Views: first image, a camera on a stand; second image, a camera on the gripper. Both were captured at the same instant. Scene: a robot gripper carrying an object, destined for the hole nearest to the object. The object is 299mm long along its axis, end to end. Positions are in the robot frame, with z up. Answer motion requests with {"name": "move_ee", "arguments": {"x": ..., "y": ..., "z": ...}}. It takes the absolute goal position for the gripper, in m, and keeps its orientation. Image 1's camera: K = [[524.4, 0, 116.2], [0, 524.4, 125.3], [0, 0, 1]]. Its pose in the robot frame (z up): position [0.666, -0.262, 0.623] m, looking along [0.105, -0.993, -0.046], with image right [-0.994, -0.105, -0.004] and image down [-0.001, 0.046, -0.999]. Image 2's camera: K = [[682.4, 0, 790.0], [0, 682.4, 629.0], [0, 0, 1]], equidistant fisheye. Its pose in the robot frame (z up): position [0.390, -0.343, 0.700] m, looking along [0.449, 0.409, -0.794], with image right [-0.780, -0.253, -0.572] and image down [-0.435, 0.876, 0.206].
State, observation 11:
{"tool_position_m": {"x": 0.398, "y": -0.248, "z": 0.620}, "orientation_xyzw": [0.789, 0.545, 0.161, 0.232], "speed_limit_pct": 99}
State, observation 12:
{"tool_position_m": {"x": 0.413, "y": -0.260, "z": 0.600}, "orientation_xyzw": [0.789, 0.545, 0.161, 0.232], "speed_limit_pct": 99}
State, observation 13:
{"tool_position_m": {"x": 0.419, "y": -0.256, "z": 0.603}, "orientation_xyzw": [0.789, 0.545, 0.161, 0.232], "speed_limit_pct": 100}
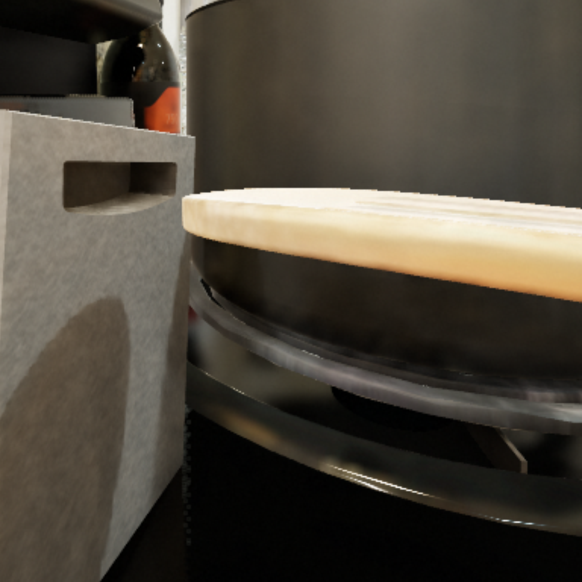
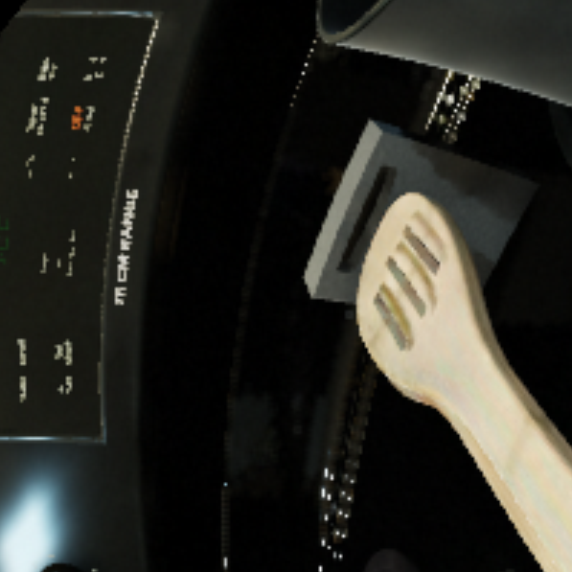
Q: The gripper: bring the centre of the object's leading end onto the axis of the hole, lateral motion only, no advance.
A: {"name": "move_ee", "arguments": {"x": 0.418, "y": -0.258, "z": 0.605}}

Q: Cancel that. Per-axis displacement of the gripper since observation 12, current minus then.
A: {"x": 0.006, "y": 0.004, "z": 0.003}

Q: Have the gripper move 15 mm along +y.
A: {"name": "move_ee", "arguments": {"x": 0.419, "y": -0.241, "z": 0.603}}
